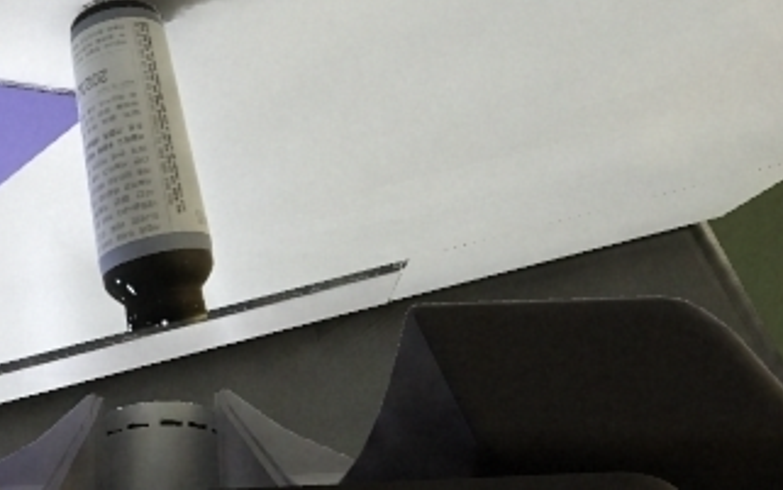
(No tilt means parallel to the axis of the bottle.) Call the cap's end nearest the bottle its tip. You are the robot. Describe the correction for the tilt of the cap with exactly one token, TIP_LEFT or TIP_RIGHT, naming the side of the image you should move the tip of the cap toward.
TIP_LEFT
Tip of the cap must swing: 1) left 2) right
1
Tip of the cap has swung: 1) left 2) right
2
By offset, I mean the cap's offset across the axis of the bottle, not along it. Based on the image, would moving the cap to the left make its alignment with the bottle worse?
Yes
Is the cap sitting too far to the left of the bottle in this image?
Yes
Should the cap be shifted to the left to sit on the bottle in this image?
No
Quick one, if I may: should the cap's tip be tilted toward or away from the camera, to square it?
Toward
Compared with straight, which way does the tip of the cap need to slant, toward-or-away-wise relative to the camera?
Toward the camera
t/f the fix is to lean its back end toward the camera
false
